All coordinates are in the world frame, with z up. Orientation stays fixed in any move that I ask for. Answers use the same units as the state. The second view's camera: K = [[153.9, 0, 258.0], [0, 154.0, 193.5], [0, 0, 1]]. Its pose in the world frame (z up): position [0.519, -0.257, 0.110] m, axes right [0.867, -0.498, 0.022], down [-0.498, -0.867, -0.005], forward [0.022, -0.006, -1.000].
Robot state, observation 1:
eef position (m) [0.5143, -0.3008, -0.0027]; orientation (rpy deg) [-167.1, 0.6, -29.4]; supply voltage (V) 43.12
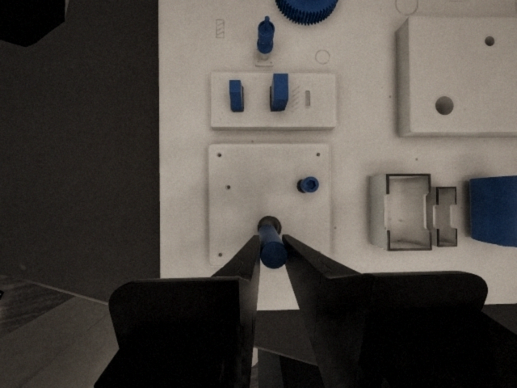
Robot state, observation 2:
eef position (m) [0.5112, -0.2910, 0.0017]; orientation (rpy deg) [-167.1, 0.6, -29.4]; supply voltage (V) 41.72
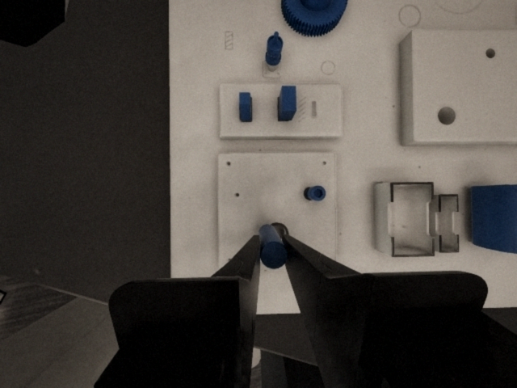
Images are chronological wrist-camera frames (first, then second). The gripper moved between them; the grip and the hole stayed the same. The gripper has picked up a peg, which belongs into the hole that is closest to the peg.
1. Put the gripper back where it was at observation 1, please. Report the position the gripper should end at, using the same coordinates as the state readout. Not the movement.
[0.5143, -0.3008, -0.0027]

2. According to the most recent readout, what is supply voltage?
41.72 V
